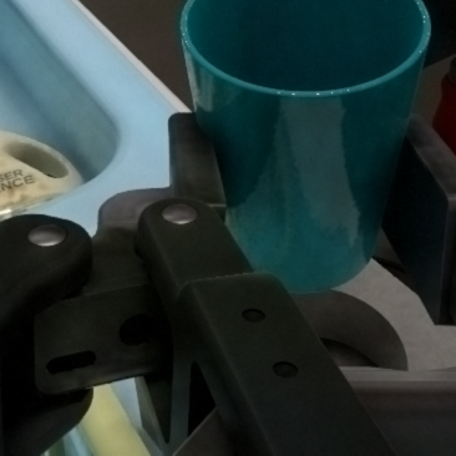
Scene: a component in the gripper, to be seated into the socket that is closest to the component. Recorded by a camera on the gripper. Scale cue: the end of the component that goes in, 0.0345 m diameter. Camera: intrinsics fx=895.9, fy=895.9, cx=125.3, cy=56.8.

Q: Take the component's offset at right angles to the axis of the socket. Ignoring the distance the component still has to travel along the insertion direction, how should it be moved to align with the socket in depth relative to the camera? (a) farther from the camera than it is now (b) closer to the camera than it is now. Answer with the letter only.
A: b
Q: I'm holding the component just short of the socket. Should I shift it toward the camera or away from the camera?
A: I should shift it toward the camera.
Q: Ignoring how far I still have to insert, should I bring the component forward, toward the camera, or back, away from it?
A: I should bring it forward.
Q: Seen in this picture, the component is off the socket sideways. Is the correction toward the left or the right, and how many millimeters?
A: Toward the right, 5 mm
